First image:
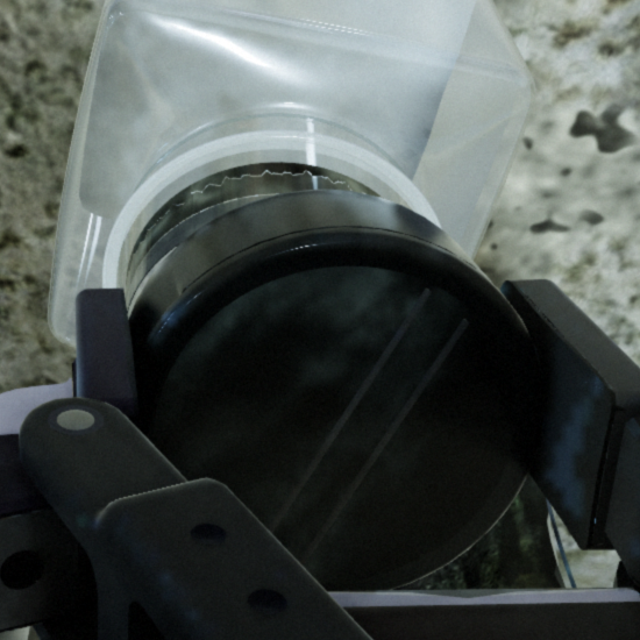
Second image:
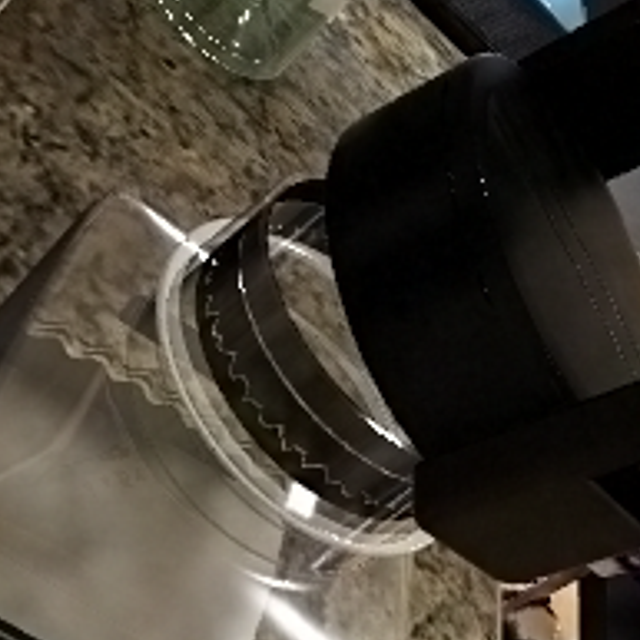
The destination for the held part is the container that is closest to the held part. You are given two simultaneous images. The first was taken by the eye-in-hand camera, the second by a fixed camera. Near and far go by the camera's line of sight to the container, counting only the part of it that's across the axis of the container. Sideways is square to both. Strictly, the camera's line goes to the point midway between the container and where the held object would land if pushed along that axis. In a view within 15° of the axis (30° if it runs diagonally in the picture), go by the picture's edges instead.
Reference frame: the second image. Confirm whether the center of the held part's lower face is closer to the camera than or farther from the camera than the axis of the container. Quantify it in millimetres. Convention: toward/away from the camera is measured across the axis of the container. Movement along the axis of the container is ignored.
Closer, 2.5 mm
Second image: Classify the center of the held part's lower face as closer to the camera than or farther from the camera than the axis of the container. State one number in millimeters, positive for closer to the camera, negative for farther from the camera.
2.5
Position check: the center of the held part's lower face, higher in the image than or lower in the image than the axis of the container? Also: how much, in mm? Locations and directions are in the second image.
Lower, 3.9 mm
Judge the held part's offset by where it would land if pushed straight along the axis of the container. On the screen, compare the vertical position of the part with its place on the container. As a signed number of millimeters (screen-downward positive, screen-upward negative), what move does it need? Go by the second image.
-3.9 mm
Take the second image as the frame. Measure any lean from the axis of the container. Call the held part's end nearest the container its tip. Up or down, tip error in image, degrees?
Up 14°
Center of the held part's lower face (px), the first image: (306, 367)
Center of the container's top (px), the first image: (274, 345)
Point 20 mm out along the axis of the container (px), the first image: (278, 432)
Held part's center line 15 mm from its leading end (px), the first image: (327, 417)
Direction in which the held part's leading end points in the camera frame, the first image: [0.02, -0.38, 0.92]
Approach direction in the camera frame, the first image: [0.13, -0.56, 0.82]
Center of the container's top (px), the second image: (402, 315)
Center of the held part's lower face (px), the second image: (451, 313)
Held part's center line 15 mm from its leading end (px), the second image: (553, 269)
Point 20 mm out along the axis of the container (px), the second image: (510, 228)
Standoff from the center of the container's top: 7.3 mm
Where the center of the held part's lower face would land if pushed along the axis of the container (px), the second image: (413, 343)
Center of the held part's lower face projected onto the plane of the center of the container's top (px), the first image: (304, 338)
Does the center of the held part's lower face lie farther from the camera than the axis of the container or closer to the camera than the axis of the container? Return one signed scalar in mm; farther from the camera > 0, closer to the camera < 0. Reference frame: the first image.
-1.1
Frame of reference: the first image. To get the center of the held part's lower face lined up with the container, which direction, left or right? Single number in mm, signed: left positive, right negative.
4.5
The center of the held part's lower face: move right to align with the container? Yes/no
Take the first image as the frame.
No
